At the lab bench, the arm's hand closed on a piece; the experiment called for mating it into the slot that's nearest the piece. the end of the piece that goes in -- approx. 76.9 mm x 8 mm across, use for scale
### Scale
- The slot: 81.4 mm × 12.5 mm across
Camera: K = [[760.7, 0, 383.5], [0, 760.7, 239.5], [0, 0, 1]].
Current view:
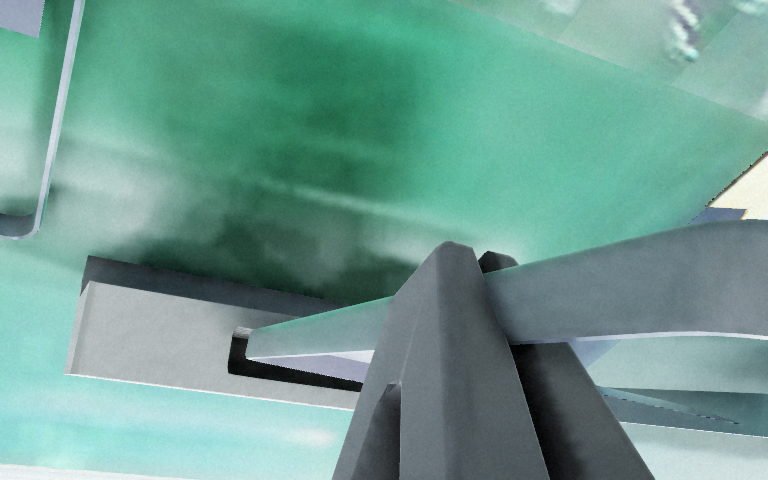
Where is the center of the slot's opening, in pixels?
(372, 371)
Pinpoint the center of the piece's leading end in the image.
(378, 371)
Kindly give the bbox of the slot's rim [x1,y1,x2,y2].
[225, 325, 497, 410]
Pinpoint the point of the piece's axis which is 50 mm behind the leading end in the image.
(457, 377)
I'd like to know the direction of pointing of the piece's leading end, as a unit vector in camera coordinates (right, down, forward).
[-0.35, 0.14, 0.93]
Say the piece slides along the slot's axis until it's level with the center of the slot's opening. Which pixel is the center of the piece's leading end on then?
(372, 371)
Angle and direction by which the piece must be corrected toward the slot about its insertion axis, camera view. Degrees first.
3° counterclockwise
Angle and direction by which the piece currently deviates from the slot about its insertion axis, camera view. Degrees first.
3° clockwise
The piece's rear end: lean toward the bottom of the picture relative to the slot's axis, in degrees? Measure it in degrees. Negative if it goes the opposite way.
+1
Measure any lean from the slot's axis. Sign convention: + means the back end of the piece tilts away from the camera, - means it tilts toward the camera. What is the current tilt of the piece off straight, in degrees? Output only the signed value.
-4
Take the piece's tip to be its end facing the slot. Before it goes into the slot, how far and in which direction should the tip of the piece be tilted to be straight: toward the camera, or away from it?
4° toward the camera
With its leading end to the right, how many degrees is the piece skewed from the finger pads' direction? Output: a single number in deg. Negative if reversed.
0
